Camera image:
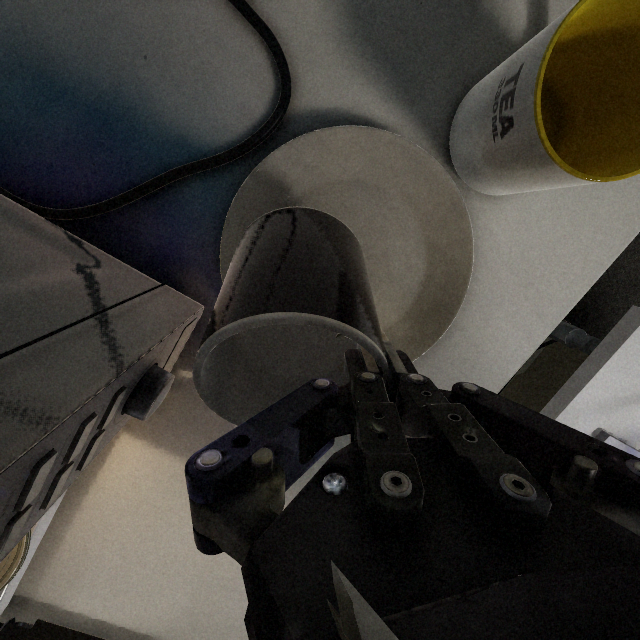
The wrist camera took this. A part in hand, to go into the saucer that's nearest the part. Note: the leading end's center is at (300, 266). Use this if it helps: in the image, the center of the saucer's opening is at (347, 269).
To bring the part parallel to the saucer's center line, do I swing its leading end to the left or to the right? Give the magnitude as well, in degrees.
1 degree left

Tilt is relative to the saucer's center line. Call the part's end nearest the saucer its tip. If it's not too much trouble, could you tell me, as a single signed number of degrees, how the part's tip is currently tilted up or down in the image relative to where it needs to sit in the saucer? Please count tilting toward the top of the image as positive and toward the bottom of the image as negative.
+25°

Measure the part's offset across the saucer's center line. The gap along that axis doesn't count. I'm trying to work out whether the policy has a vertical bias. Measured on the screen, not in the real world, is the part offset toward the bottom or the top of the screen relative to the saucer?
Top

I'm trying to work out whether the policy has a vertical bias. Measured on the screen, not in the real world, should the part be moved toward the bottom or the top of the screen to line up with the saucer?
Bottom

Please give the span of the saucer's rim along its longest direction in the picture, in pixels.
252

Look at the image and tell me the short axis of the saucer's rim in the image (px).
243

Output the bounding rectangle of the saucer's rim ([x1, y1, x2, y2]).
[223, 130, 470, 379]

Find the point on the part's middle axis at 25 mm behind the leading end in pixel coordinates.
(299, 288)

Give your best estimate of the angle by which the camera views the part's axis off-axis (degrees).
33

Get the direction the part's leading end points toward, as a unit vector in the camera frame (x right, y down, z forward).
[-0.01, -0.67, 0.74]

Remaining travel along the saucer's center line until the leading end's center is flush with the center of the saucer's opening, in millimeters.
Hard to tell when looking along the axis: probably 7 to 32 mm. A look from the side would help.

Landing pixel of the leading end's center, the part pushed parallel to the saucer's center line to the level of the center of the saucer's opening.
(301, 262)
